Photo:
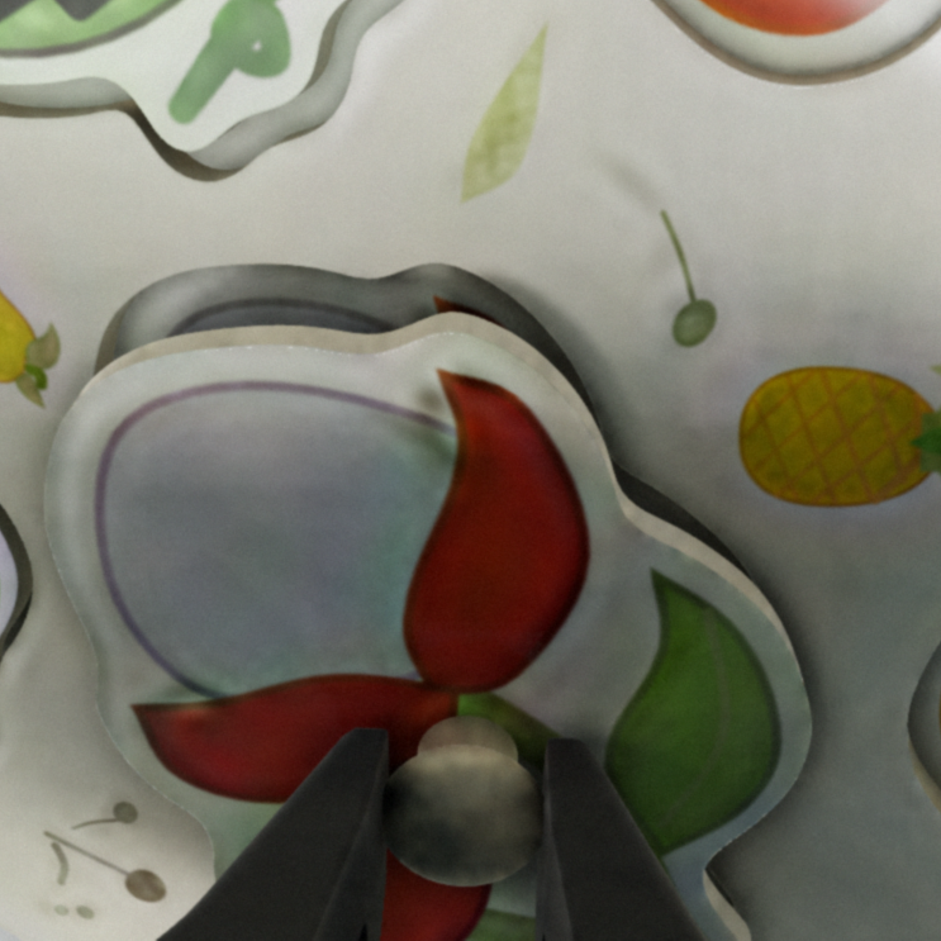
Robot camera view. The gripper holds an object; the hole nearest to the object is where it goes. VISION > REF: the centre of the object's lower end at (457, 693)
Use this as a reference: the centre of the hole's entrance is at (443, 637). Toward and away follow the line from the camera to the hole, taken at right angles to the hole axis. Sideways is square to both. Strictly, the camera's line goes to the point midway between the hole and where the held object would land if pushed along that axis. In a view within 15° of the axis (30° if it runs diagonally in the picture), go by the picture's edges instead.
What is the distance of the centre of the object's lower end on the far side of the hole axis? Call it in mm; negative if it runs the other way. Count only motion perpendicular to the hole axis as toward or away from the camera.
-1.3
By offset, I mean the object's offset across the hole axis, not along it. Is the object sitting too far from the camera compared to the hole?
No
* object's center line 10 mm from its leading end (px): (450, 771)
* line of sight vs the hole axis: 37 degrees
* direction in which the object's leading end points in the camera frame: [0.00, -0.45, 0.89]
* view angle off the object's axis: 37 degrees
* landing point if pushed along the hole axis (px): (479, 639)
